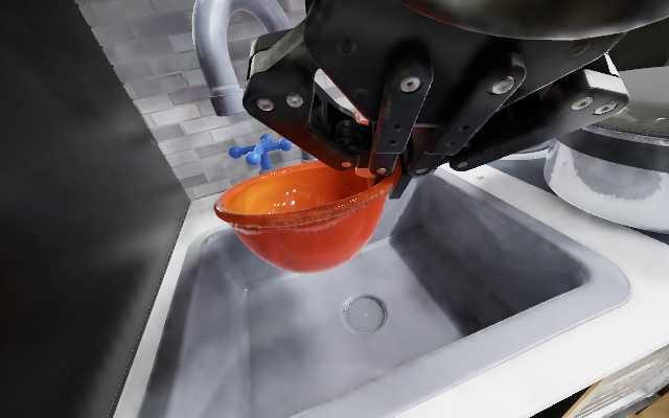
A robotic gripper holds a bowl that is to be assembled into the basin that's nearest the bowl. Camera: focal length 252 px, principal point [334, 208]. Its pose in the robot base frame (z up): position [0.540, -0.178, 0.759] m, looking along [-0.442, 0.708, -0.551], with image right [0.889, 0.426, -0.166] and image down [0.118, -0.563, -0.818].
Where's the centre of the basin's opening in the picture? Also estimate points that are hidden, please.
[351, 251]

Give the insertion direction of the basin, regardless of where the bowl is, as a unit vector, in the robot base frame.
[0.00, 0.00, -1.00]

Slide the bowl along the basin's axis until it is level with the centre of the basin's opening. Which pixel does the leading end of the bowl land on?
[321, 256]

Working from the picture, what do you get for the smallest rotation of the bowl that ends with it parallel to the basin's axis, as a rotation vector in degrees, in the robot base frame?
[10, 4, 0]

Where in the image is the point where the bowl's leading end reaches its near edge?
[322, 274]

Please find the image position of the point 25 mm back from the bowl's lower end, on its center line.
[312, 218]

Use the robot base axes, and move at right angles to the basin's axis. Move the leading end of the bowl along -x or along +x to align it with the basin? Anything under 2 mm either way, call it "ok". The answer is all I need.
+x

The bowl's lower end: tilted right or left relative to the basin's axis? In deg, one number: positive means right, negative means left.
-2

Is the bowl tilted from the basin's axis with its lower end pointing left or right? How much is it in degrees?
2 deg left

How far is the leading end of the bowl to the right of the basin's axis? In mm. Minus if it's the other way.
-22.4

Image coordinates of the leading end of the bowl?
[319, 249]

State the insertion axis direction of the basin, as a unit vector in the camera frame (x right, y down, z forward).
[0.17, 0.82, 0.55]

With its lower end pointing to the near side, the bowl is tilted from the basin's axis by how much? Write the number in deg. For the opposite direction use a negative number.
11

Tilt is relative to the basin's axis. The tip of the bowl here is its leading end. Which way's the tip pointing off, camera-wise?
Toward the camera.

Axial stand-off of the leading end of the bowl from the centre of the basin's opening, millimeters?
6.4 mm
